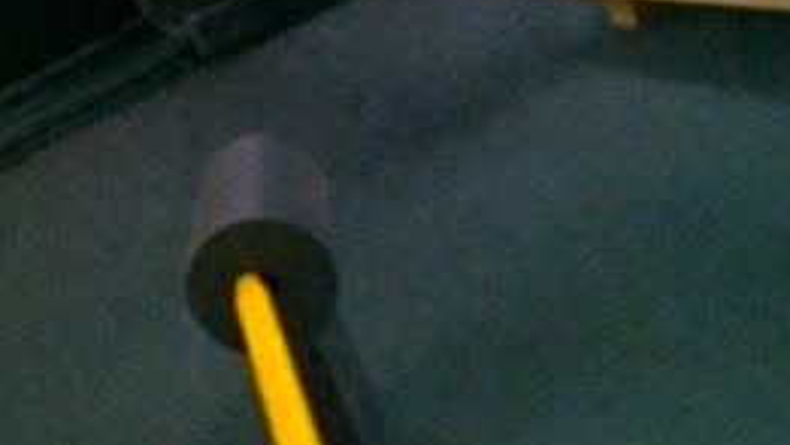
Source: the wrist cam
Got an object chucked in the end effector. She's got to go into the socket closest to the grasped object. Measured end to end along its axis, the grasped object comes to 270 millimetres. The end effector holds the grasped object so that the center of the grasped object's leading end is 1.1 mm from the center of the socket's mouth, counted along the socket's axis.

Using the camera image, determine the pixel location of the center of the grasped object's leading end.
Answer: [245, 277]

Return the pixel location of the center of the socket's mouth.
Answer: [261, 288]

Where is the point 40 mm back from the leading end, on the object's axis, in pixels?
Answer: [280, 388]

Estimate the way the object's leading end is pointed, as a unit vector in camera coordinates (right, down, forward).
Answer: [-0.14, -0.30, 0.94]

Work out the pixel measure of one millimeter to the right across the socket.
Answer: 4.9

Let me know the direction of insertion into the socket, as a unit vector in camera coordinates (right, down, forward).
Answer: [0.03, -0.29, 0.96]

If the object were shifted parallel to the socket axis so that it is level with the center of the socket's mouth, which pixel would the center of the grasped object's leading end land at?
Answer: [245, 275]

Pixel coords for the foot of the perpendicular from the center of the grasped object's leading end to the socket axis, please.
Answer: [261, 291]

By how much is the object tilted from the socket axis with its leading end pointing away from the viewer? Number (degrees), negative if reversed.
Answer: -1

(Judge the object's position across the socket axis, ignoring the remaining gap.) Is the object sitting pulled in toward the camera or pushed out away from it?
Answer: Pulled in toward the camera, 2.9 mm.

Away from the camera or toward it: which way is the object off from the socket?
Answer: toward

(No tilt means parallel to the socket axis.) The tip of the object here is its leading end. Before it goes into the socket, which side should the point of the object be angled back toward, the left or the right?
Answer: It should be angled back toward the right.
